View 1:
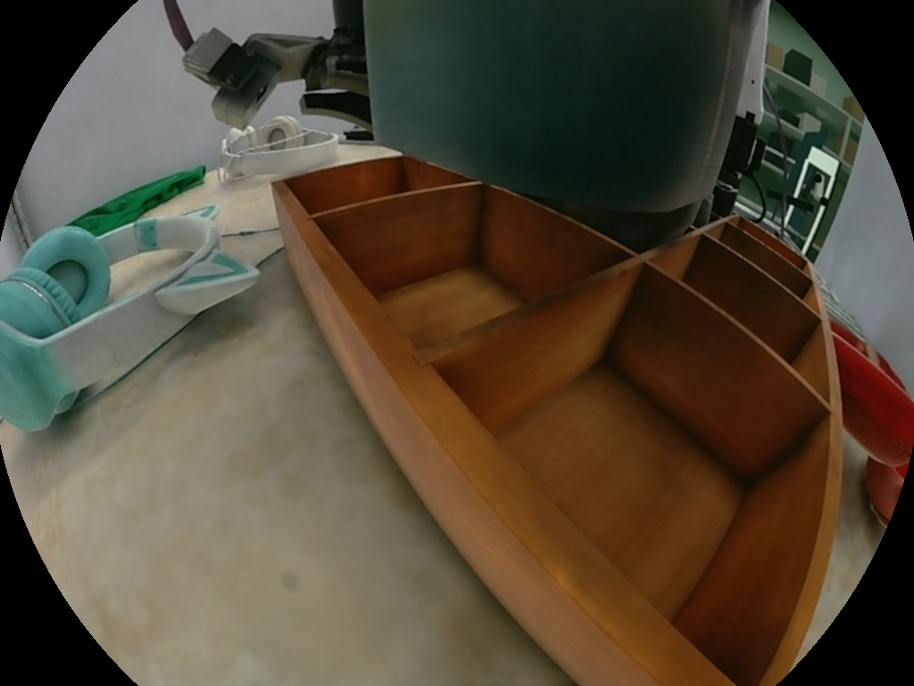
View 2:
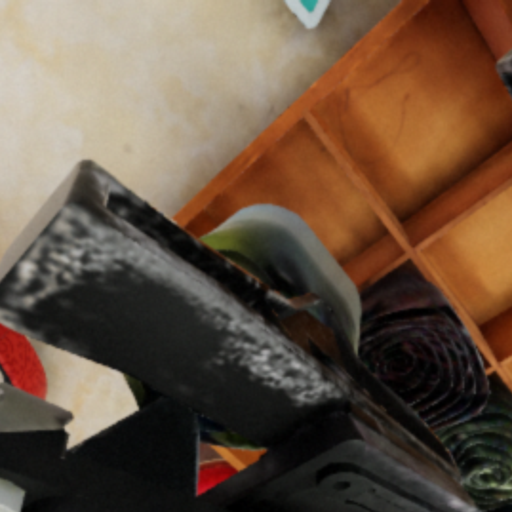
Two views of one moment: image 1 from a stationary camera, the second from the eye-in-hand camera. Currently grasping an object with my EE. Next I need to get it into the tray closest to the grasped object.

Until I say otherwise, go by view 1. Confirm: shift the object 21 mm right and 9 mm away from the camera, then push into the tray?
Not yet. That move goes the wrong way. Tilt the object's back end 4° away from the camera, pivoting on its leading end. Shift the object 21 mm left and 9 mm away from the camera. Then slide it straight in.
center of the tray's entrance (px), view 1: [467, 227]
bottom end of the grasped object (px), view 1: [552, 143]
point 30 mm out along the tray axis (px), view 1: [473, 135]
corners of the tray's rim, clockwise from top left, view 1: [310, 219], [484, 183], [636, 257], [420, 353]
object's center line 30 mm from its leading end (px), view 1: [564, 33]
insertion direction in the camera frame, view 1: [-0.05, 0.72, 0.69]
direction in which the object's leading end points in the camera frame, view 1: [-0.01, 0.68, 0.74]
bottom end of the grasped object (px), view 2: [263, 302]
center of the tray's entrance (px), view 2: [292, 240]
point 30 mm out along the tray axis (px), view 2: [287, 259]
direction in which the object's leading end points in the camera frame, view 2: [0.18, -0.45, 0.88]
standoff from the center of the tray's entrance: 32 mm
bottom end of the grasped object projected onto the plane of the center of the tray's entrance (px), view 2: [271, 277]
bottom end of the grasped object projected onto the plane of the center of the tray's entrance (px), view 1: [534, 249]

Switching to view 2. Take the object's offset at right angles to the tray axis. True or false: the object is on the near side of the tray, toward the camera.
False

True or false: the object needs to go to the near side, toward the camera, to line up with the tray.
True
